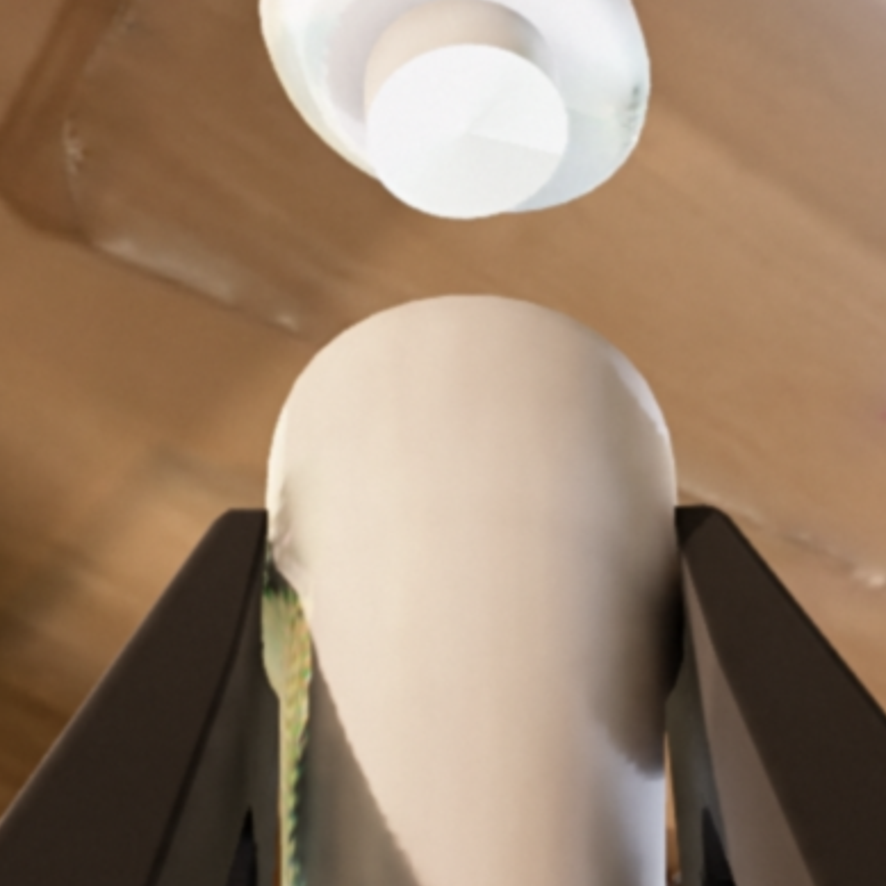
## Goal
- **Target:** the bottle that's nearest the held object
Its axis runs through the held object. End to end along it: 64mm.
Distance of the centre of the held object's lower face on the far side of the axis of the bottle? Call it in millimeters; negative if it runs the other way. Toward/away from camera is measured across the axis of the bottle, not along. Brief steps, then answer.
Leading end at (471, 453), bottle at (466, 133)
Gap along the axis ≈ 32.2 mm
Pushed straight on, it lands at (446, 165)
Its miss has a component of 29.1 px to the far side
Scale that way ≈ 11.07 px/mm
Offset = 29.1 / 11.07 = 2.6 mm
Answer: 2.6
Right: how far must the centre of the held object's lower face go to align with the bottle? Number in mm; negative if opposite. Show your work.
Leading end at (471, 453), bottle at (466, 133)
Gap along the axis ≈ 32.2 mm
Pushed straight on, it lands at (446, 165)
Its miss has a component of 23.7 px left
Scale that way ≈ 12.72 px/mm
Offset = 23.7 / 12.72 = 1.9 mm
Answer: 1.9
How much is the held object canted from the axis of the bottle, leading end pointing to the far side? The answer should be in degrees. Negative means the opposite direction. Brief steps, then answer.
Leading end at (471, 453)
20 mm back along its center line: (469, 736)
If it were straight, that would be at (496, 732)
The difference has a component of 1.5 px to the far side
At about 15.03 px/mm, that's 1.5 / 15.03 = 0.1 mm
Its back end leans asin(0.1 / 20) = 0° that way
Answer: 0
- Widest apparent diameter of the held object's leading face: 395 px
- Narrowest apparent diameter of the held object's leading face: 309 px
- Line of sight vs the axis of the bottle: 32°
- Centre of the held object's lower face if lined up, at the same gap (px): (498, 415)
